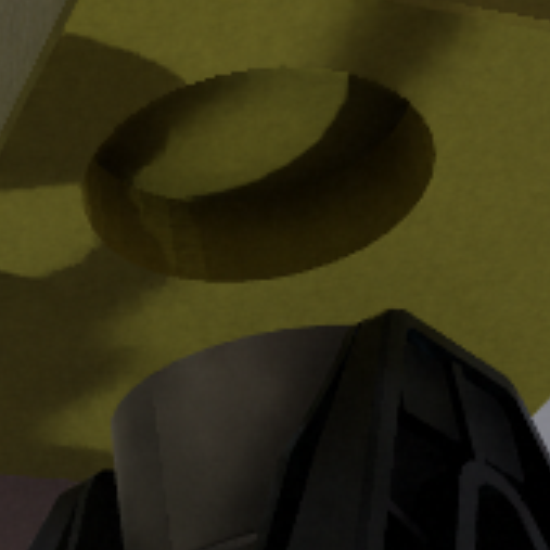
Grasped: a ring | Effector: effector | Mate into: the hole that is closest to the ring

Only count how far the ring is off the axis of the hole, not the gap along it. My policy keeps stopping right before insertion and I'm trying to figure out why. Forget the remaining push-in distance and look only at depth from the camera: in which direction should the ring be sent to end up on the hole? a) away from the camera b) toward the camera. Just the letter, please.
b

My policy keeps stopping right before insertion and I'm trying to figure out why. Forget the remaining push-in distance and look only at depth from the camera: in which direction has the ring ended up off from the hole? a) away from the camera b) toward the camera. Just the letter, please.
a

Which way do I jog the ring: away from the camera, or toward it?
toward

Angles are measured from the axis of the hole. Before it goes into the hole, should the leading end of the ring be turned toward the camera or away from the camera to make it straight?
away

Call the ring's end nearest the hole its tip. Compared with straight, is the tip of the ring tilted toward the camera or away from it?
The tip is tilted 6° toward the camera.

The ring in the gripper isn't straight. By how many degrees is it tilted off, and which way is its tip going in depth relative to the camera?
6°, tip toward the camera
